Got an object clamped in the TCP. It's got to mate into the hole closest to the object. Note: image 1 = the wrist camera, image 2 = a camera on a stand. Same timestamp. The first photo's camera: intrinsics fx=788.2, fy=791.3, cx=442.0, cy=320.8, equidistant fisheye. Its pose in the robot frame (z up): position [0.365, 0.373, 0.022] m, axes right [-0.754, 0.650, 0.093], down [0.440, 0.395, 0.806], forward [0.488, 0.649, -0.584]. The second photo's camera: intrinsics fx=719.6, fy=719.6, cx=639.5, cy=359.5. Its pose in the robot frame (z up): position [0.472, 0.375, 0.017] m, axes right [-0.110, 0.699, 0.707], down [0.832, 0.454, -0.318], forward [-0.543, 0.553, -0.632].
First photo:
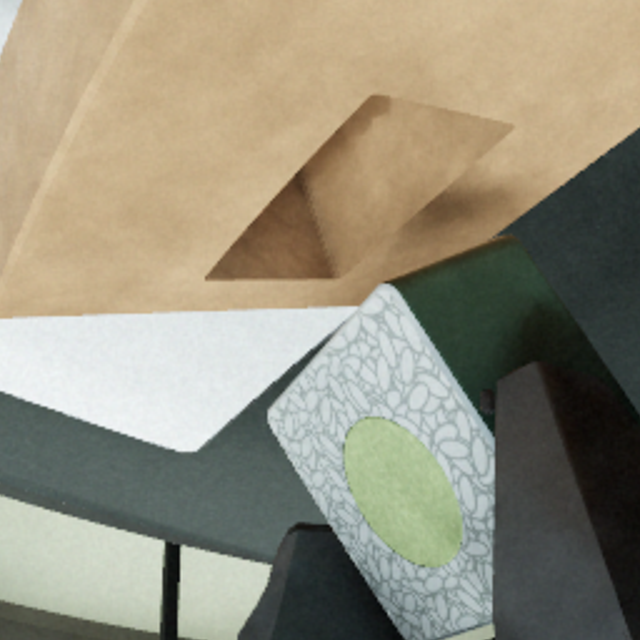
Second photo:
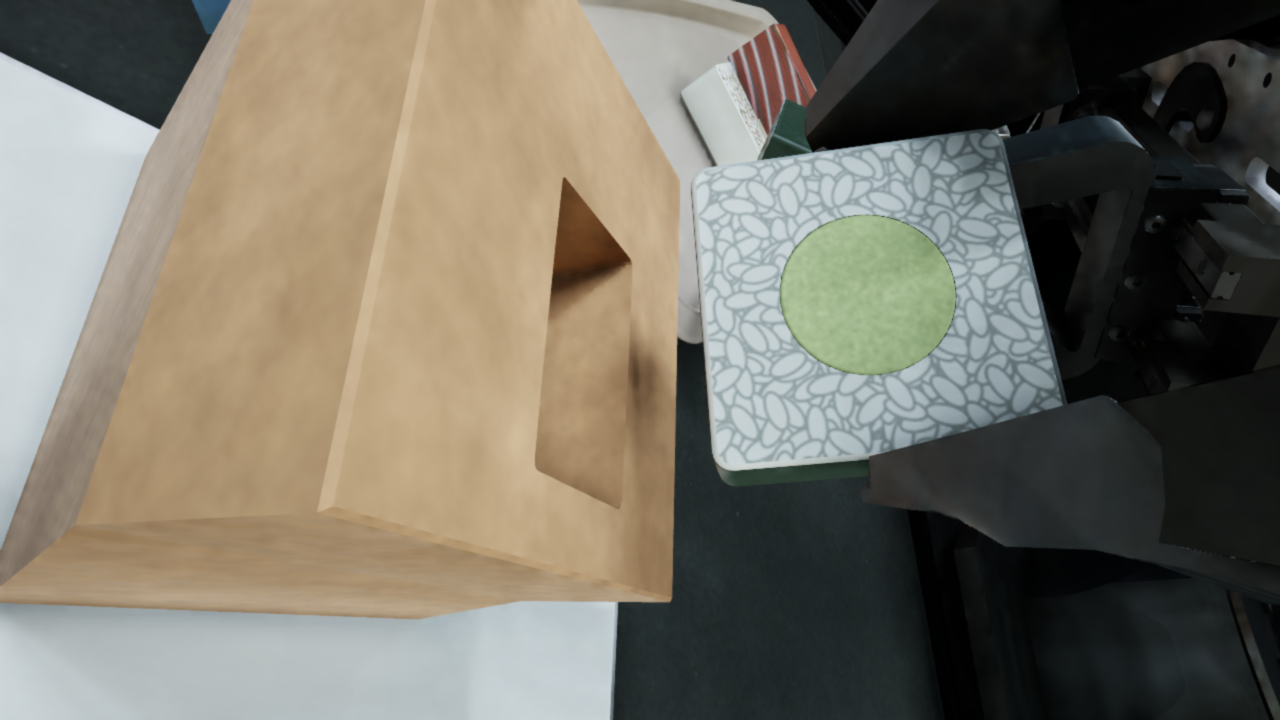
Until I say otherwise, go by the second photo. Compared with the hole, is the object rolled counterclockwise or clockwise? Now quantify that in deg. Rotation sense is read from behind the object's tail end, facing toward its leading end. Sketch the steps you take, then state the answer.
Across its leading end, its midline runs from [695, 207] to [716, 479]
Matched to the hole, that would run from [696, 217] to [715, 475]
So it's rolled about 9° counterclockwise
Answer: counterclockwise, 9 deg
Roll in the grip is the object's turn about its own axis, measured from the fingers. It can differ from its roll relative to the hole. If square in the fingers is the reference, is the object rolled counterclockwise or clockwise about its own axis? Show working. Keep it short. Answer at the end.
Across its leading end, its midline runs from [695, 207] to [716, 479]
Square in the fingers, that would run from [696, 218] to [715, 475]
So it's rolled about 10° counterclockwise
Answer: counterclockwise
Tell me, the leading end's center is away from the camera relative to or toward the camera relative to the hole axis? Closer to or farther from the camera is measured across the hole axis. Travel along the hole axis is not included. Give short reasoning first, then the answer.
The second photo: leading end at [705, 336], hole at [592, 346]
The first photo: leading end at [377, 327], hole at [351, 204]
Let g be the gap along the axis, d the offset away from the second photo's camera, and s the offset downward in the second photo
s ≈ 0.7 mm
In the second photo it looks 14.4 mm out along the axis: 0.91 g + 0.42 d = 14.4
In the first photo it looks -2.0 mm across the axis (right is positive): 0.95 d - 0.32 s = -2.0
Solving: g = 16.7 mm, d = -1.9 mm
Answer: toward
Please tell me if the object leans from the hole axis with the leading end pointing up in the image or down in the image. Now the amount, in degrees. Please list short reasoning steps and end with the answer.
Leading end at [705, 336]
30 mm back along its center line: [949, 313]
If it were straight, that would be at [959, 302]
The difference has a component of 10.9 px down in the image
At about 8.5 px/mm, that's 10.9 / 8.5 = 1.3 mm
Its tail end leans asin(1.3 / 30) = 2° that way, so its leading end points up in the image
Answer: up, 2 deg
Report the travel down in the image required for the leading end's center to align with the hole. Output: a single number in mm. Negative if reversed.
-0.7
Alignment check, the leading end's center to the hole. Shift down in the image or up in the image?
up
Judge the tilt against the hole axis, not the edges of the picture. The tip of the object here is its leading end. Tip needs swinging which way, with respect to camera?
Away from the camera.
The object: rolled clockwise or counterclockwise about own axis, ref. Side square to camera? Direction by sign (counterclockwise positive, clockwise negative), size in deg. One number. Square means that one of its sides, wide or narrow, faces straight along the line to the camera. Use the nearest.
-17
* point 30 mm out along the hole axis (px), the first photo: [428, 421]
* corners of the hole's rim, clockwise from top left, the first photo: [370, 92], [519, 125], [340, 279], [201, 280]
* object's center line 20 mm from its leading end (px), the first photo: [466, 466]
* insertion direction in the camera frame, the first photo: [-0.34, -0.90, 0.29]
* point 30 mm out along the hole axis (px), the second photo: [810, 316]
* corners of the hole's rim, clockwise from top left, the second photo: [562, 173], [633, 262], [621, 511], [533, 468]
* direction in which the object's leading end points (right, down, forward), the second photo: [-0.99, 0.09, 0.13]
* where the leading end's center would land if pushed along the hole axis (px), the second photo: [587, 352]
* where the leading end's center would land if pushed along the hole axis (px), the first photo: [337, 210]
